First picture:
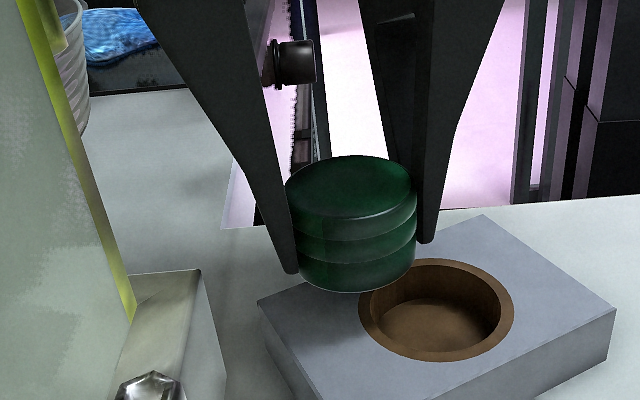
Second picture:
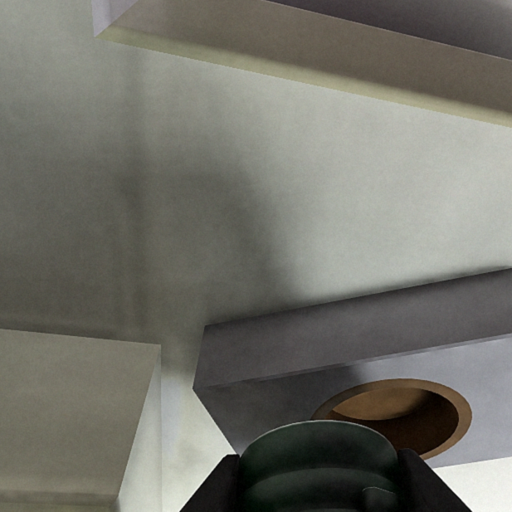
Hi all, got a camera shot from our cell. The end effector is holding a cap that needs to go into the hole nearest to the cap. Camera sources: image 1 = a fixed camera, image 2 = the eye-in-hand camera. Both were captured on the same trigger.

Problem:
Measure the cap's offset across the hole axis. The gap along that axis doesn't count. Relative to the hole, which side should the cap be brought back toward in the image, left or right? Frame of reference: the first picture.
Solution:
Right
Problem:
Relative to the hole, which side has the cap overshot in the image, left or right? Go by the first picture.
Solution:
Left
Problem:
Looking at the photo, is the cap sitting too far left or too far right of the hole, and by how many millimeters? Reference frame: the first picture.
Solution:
Too far left, 21.7 mm
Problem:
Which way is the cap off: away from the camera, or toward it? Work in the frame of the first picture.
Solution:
away
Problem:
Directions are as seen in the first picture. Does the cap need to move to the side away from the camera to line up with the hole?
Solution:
No
